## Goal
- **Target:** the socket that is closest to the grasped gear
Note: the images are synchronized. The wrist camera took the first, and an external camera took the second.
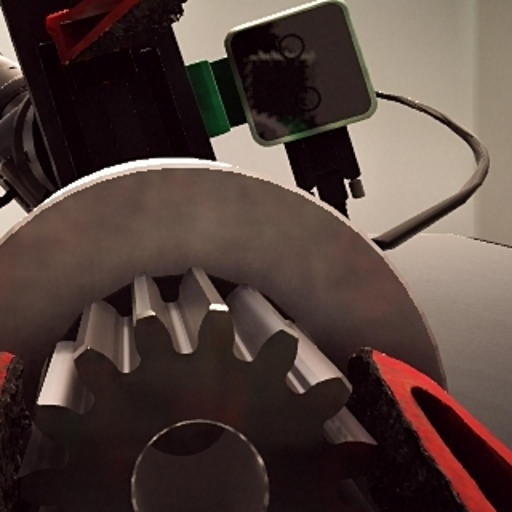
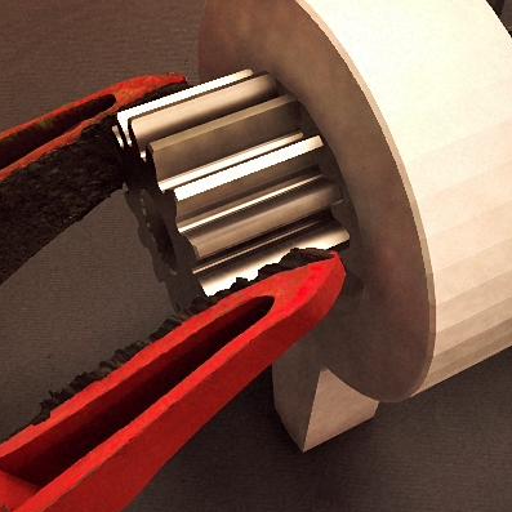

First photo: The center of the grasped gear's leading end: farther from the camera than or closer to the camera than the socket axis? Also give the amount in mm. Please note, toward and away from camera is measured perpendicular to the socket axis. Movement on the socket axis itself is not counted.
3.9 mm closer
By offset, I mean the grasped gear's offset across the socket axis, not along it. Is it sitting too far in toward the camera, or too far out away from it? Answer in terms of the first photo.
Too far in toward the camera
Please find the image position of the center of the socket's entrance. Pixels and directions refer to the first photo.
(185, 427)
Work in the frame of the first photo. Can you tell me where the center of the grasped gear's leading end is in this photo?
(180, 404)
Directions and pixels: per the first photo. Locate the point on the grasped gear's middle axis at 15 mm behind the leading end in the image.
(190, 449)
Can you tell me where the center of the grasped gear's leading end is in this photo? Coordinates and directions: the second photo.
(286, 182)
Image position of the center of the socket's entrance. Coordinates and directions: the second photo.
(292, 198)
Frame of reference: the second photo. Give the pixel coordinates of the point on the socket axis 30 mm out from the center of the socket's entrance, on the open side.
(142, 259)
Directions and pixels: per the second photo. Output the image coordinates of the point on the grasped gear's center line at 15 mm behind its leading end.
(212, 211)
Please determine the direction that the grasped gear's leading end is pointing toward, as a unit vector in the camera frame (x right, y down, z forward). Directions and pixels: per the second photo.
[0.89, -0.37, 0.26]
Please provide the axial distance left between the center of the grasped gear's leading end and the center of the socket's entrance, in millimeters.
0.8
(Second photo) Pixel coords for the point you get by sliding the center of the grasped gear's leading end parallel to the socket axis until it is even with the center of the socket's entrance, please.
(290, 181)
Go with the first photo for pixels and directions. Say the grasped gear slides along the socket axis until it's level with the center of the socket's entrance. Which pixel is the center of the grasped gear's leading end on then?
(180, 402)
